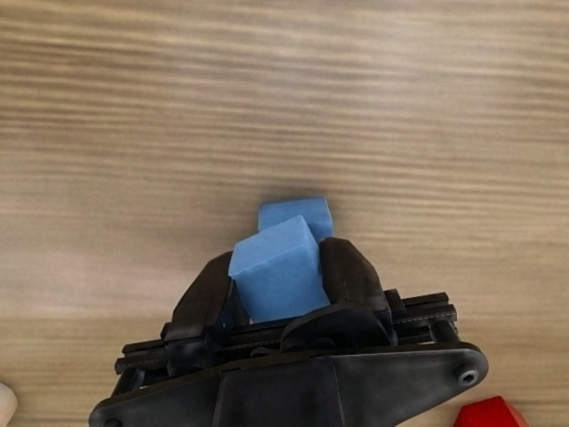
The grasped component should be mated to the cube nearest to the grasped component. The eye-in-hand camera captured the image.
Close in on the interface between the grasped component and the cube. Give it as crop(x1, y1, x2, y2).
crop(170, 150, 350, 330)
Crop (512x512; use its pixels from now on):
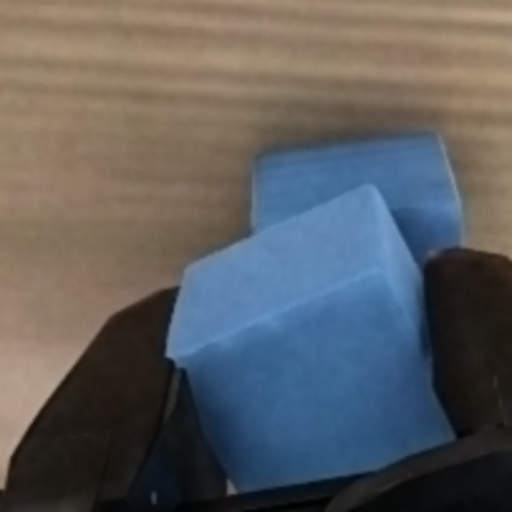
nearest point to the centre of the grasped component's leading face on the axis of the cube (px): x=367, y=317
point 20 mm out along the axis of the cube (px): x=378, y=382
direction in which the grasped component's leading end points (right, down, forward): [0.01, -0.36, 0.93]
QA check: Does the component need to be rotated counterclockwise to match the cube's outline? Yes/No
No
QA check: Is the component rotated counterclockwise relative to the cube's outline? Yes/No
Yes
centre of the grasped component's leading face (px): x=322, y=308
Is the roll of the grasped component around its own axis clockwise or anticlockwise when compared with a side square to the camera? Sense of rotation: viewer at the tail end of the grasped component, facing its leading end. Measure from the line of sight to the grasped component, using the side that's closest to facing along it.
anticlockwise
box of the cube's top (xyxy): [249, 201, 473, 403]
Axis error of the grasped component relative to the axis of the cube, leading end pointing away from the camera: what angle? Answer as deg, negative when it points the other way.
3.0
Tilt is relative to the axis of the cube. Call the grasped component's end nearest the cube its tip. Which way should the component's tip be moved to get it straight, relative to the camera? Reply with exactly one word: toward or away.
toward
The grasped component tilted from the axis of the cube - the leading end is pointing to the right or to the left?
right
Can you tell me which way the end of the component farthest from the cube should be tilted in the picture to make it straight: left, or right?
Right
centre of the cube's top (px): x=365, y=306
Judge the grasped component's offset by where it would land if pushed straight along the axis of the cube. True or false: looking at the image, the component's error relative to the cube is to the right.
False
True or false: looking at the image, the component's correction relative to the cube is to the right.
True
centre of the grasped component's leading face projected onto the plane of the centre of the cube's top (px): x=321, y=296
